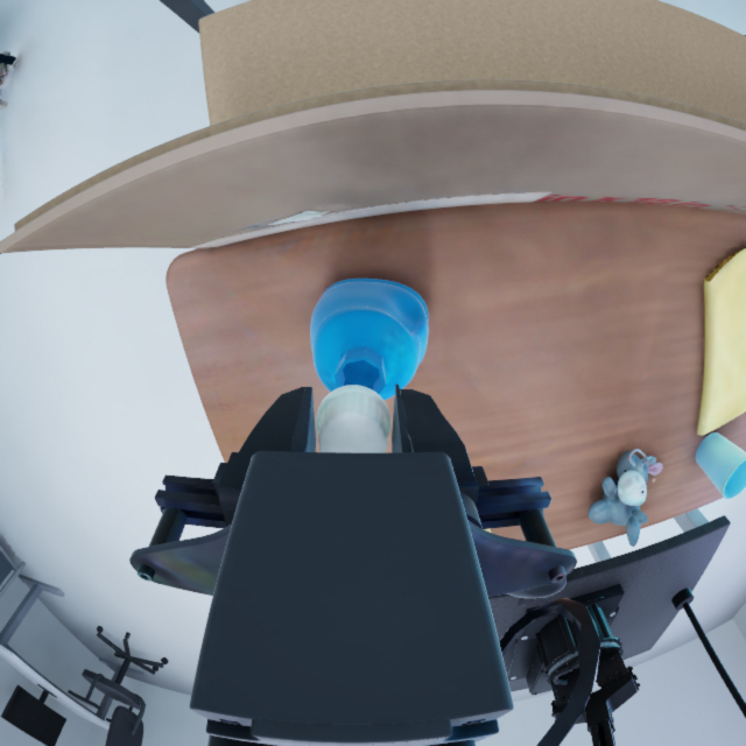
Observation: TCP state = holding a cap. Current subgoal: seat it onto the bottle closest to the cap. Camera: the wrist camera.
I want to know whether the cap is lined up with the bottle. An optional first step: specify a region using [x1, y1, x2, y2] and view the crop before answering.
[250, 300, 430, 480]
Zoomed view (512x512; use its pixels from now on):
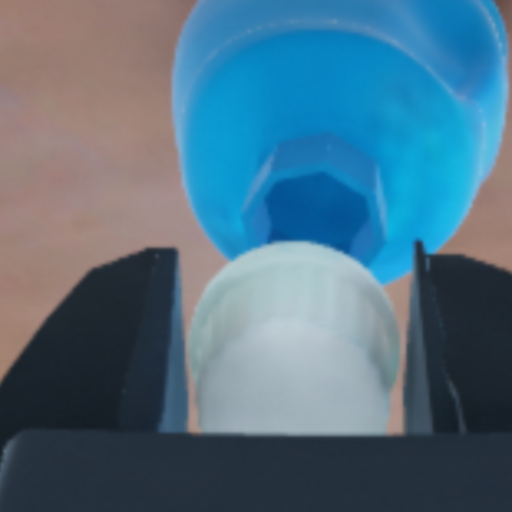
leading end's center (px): [294, 339]

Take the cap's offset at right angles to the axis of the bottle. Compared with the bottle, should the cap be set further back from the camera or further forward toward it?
Further forward
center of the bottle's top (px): [313, 230]
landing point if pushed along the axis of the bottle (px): [306, 269]

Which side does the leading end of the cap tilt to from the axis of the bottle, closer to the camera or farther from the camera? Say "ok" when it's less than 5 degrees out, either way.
farther
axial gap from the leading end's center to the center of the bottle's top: 20.1 mm
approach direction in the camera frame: [0.03, -0.38, 0.92]
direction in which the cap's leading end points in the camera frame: [-0.04, -0.20, 0.98]

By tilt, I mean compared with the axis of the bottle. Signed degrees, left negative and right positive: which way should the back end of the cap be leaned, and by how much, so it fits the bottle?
-2°

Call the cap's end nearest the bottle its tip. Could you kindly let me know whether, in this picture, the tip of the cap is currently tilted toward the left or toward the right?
The tip is tilted toward the left.
